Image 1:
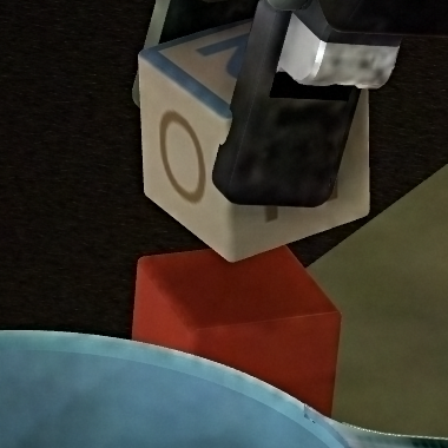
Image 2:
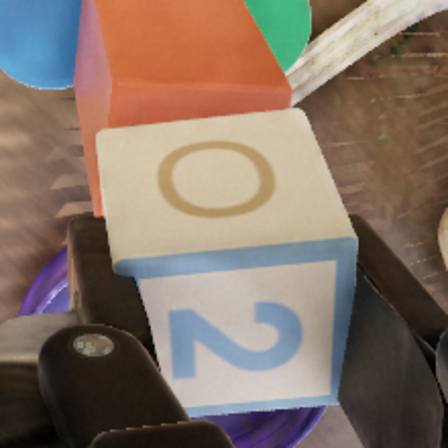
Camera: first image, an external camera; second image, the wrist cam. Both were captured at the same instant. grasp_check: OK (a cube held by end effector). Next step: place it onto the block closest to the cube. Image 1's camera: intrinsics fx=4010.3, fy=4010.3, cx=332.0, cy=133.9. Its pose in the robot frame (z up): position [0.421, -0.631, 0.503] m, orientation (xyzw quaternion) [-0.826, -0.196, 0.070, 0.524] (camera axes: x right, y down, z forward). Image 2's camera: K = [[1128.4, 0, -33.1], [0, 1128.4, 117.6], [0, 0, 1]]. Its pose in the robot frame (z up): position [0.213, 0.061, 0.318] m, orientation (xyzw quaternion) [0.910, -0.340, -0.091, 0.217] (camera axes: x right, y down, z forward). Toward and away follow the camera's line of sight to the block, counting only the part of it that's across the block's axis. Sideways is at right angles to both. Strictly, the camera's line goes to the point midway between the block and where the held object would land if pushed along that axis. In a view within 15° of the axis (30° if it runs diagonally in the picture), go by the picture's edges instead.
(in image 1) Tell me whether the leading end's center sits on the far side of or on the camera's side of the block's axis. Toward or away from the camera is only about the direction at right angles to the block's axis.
far side
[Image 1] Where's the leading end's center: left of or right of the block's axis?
right
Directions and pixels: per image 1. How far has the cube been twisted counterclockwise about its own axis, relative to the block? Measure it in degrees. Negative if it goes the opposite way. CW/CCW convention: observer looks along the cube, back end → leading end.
+11
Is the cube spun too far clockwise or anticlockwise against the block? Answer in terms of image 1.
anticlockwise
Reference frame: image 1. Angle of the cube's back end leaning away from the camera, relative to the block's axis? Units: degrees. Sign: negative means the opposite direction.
-3
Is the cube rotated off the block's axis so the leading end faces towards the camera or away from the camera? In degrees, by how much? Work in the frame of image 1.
away, 3°
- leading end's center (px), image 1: x=256, y=206
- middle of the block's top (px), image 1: x=239, y=283
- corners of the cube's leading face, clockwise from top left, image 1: x=141, y=195, x=281, y=149, x=372, y=217, x=230, y=266
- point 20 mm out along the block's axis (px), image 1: x=248, y=186
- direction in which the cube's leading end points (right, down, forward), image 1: [0.01, 0.87, 0.49]
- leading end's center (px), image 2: x=201, y=196
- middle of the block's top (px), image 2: x=192, y=163
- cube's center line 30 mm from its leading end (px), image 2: x=236, y=336
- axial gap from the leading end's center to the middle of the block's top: 15 mm
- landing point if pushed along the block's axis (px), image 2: x=186, y=149
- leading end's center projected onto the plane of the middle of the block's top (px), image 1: x=249, y=278
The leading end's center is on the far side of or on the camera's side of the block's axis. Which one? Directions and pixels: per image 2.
camera's side
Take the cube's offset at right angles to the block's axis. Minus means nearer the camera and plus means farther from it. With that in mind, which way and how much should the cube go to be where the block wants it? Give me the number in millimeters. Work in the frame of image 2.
+3 mm
